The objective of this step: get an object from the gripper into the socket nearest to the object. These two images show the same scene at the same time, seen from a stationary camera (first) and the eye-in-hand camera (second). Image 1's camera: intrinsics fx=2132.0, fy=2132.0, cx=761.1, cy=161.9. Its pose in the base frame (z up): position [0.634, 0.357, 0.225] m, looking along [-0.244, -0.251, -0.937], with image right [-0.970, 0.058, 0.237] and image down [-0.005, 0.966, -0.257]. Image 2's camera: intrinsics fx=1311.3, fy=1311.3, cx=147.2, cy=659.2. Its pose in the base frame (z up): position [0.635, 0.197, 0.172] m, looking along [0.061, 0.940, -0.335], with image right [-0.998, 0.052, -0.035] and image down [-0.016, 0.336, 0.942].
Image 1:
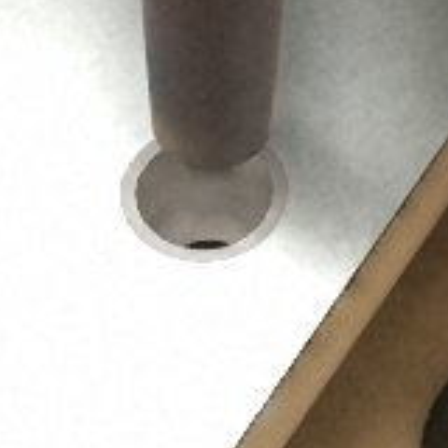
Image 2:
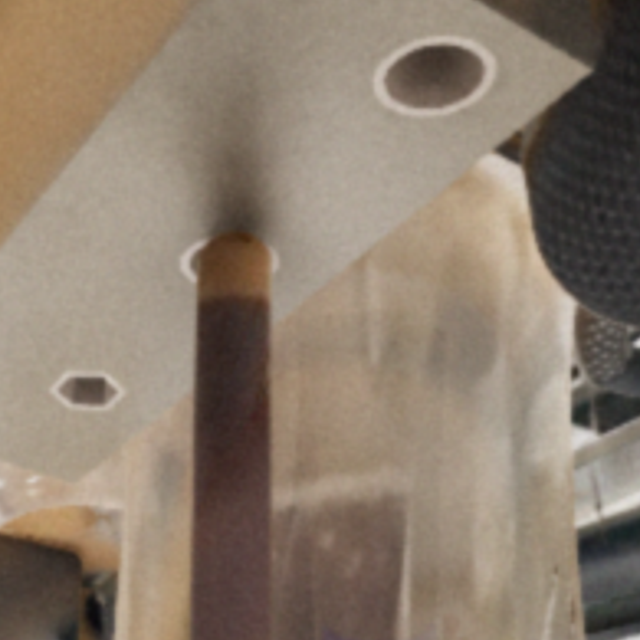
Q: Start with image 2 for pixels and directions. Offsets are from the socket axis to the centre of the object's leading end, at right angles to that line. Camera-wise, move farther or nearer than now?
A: Farther
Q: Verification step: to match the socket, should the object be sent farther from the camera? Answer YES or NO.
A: YES
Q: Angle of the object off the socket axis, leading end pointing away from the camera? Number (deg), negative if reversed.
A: 3
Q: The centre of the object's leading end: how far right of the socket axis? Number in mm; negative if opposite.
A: 0.5
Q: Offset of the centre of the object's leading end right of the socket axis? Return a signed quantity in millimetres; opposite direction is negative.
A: 0.5
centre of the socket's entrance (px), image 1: (204, 191)
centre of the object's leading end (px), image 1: (213, 126)
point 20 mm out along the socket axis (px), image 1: (202, 108)
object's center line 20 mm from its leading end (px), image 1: (213, 15)
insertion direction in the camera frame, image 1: [-0.24, 0.26, 0.94]
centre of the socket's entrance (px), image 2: (229, 262)
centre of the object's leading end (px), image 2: (234, 247)
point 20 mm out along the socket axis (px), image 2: (226, 419)
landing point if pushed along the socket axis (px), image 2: (234, 238)
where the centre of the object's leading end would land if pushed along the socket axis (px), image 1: (213, 130)
